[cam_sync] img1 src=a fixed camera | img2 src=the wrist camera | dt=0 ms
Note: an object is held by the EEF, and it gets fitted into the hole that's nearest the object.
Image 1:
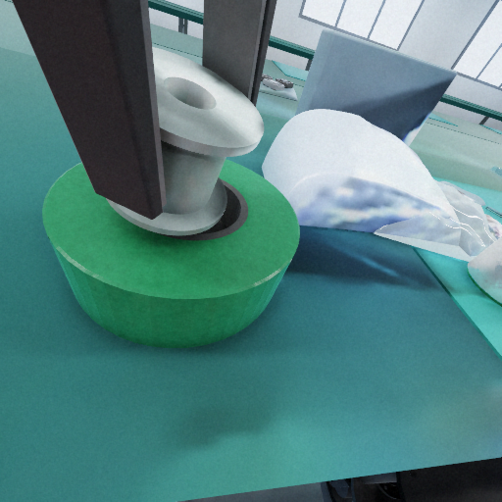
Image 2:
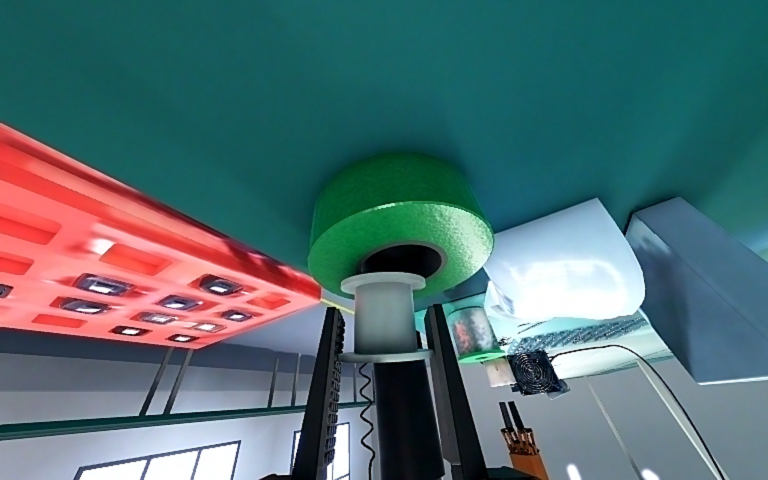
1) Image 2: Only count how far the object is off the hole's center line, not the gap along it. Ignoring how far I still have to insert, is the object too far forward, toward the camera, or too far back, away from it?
It's too far forward.
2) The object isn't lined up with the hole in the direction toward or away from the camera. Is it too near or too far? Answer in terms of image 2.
Too near
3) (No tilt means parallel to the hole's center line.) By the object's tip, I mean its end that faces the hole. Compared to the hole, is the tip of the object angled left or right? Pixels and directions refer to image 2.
Right.
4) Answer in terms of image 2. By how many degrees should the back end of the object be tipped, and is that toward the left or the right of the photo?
4°, toward the right.
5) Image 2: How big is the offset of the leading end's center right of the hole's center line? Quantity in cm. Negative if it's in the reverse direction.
-1.26
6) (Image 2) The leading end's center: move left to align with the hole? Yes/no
no
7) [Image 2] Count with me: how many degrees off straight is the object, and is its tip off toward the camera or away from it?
13 degrees, toward the camera.
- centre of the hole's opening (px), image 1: [190, 199]
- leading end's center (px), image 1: [169, 188]
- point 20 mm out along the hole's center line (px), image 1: [193, 160]
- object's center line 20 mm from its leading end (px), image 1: [178, 148]
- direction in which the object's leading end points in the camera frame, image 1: [-0.41, 0.54, 0.73]
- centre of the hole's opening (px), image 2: [401, 268]
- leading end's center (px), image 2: [383, 283]
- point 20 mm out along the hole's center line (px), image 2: [406, 297]
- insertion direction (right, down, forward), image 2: [-0.10, -0.79, 0.60]
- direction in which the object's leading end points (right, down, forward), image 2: [-0.04, -0.91, 0.40]
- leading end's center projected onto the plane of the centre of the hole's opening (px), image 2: [381, 267]
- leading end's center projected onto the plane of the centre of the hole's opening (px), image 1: [169, 208]
